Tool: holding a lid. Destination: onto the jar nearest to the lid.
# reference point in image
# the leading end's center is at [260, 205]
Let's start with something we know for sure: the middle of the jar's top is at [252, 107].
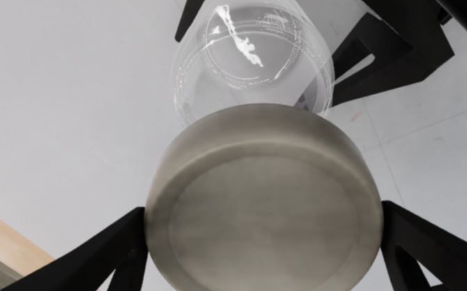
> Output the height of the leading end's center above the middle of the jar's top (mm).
42

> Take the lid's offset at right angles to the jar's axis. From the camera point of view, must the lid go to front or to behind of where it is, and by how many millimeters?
To front, 20 mm

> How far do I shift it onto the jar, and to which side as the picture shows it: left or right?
1 mm to the left

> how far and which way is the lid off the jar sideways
1 mm right

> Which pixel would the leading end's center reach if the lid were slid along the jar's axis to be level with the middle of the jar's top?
[256, 143]

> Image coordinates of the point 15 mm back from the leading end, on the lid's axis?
[262, 233]

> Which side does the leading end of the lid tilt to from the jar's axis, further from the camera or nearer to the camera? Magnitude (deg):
9° further

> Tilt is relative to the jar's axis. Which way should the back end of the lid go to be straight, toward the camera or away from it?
Away from the camera, by 9°.

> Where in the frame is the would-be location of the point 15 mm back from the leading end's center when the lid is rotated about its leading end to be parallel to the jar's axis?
[262, 237]

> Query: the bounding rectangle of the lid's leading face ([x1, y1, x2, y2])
[151, 103, 371, 282]
